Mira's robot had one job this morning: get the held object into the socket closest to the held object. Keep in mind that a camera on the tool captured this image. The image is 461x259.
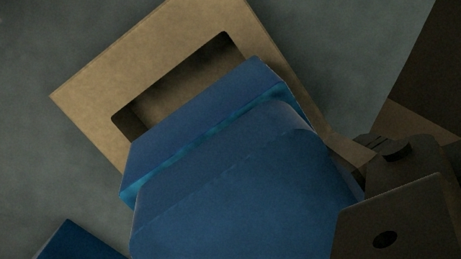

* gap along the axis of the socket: 7.6 mm
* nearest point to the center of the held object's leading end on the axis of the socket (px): (208, 138)
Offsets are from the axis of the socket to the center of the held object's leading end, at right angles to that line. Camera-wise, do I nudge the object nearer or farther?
nearer
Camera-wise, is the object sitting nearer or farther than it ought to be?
farther
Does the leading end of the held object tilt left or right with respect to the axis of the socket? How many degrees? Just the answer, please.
left, 8.0°
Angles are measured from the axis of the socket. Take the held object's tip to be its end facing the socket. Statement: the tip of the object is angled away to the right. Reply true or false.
false
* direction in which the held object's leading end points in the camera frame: [-0.15, -0.40, 0.90]
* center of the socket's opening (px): (209, 132)
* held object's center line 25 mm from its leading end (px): (244, 185)
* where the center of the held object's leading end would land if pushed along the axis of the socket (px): (233, 147)
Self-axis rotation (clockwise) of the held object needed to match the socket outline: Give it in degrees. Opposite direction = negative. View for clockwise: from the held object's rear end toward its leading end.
-1.7
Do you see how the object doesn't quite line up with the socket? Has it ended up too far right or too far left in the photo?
It's ended up too far right.
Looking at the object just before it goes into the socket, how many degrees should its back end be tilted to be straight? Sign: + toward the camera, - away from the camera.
+4.1°
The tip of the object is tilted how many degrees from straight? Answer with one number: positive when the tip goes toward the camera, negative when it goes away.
+4.1°
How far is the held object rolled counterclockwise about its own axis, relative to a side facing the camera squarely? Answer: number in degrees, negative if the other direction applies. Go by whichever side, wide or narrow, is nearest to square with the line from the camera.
16.8
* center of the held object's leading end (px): (234, 154)
